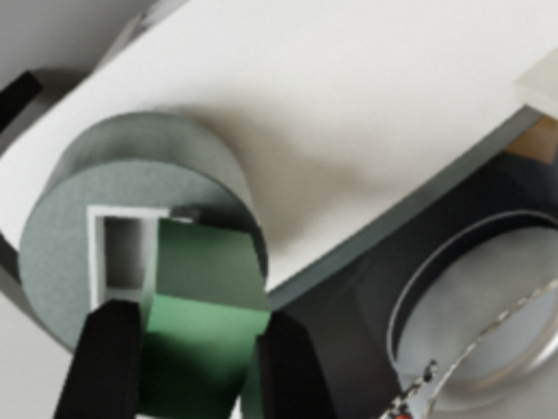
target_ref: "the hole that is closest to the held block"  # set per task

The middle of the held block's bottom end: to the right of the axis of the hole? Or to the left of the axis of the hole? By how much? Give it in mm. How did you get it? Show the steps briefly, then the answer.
Leading end at [189, 282], hole at [142, 277]
Gap along the axis ≈ 4.3 mm
Pushed straight in, it lands at [189, 274]
Its miss has a component of 46.9 px right
Scale that way ≈ 3.39 px/mm
Offset = 46.9 / 3.39 = 13.8 mm
Final answer: right, 13.8 mm

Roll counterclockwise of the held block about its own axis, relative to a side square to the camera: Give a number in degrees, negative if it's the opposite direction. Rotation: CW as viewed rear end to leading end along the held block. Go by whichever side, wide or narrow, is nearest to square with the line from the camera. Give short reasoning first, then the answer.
Across its leading end, its midline runs from [145, 274] to [232, 289]
Square to the camera, that would run from [144, 284] to [234, 280]
So it's rolled about 15° clockwise
Final answer: -15

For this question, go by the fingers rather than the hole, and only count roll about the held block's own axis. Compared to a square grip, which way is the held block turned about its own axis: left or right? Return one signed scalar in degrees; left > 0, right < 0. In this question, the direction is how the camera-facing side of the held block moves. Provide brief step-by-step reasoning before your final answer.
Across its leading end, its midline runs from [145, 274] to [232, 289]
Square in the fingers, that would run from [144, 279] to [233, 285]
So it's rolled about 7° right
Final answer: -7

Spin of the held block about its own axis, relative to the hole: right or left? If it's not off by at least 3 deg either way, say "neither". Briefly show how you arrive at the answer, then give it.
Across its leading end, its midline runs from [145, 274] to [232, 289]
Matched to the hole, that would run from [144, 281] to [233, 283]
So it's rolled about 10° right
Final answer: right

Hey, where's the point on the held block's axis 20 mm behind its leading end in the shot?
[191, 325]

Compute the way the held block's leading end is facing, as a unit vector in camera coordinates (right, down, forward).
[-0.08, -0.34, 0.94]

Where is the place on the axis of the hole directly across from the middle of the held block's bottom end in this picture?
[141, 285]

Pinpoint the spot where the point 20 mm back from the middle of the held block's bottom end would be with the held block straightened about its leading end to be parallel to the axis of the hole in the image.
[192, 325]
